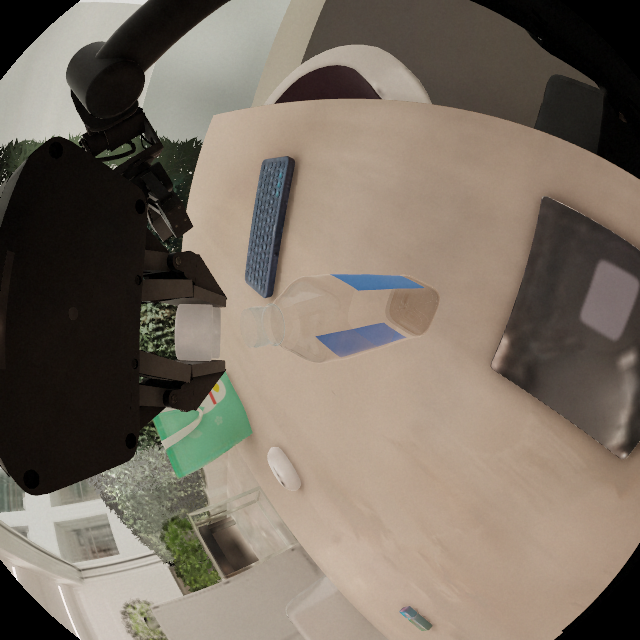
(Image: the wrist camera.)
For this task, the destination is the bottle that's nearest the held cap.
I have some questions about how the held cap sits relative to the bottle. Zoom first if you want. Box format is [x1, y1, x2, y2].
[170, 260, 310, 400]
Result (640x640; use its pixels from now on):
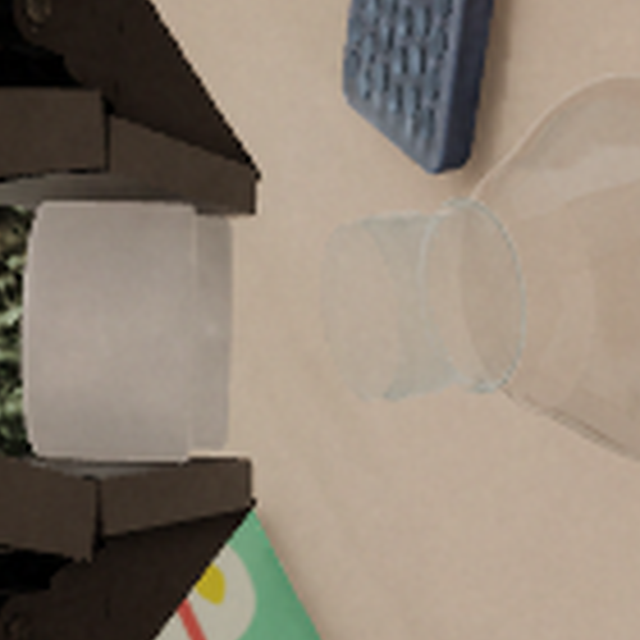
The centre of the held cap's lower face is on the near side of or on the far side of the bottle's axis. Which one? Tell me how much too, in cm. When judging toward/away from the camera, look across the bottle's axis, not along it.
0.8 cm to the near side
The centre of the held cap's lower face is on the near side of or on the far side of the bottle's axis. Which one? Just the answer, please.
near side
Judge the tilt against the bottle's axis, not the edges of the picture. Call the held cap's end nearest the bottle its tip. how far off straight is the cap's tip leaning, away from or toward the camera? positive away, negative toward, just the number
-16.1°
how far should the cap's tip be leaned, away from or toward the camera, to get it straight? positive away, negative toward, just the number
+16.1°
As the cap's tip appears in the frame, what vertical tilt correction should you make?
Tip tilted up
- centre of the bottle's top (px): (370, 310)
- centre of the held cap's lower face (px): (225, 334)
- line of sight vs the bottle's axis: 64.5 degrees
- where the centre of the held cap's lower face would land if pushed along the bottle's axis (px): (395, 308)
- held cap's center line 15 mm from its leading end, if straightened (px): (113, 350)
